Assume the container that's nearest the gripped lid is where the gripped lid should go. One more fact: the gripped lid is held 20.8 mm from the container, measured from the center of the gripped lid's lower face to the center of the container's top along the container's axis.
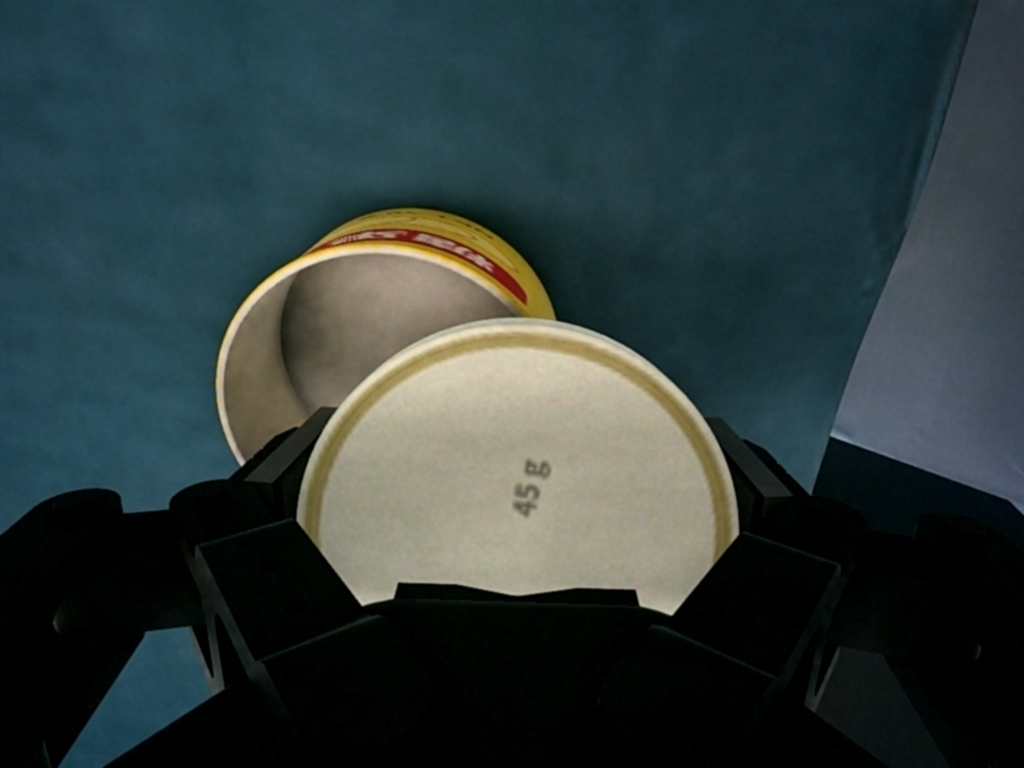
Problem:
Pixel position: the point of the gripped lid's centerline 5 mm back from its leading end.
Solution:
[516, 535]

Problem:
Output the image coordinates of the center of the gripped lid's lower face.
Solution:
[516, 523]

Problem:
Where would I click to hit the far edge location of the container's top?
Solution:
[364, 553]

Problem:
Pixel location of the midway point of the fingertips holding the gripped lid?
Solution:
[519, 445]

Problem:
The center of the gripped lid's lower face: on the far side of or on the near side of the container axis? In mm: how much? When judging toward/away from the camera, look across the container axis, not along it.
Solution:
Far side, 3.5 mm

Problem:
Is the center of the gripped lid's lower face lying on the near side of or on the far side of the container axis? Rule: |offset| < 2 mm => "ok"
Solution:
Far side

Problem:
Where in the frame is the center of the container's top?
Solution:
[389, 417]

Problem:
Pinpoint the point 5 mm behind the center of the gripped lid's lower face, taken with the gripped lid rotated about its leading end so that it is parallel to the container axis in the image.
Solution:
[515, 541]

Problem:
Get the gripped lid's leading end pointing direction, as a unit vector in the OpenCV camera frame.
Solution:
[0.01, -0.20, 0.98]

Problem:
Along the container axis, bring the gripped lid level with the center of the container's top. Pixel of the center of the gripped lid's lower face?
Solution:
[521, 463]

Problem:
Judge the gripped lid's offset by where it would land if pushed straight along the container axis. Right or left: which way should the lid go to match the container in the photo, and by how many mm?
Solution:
Left, 28.5 mm

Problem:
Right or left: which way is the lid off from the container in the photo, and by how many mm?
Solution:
Right, 28.5 mm

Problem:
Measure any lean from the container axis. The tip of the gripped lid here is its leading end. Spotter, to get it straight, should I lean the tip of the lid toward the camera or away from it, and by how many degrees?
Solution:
Toward the camera, 14.1°

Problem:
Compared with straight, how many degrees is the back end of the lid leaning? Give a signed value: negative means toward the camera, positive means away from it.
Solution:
-14.1°
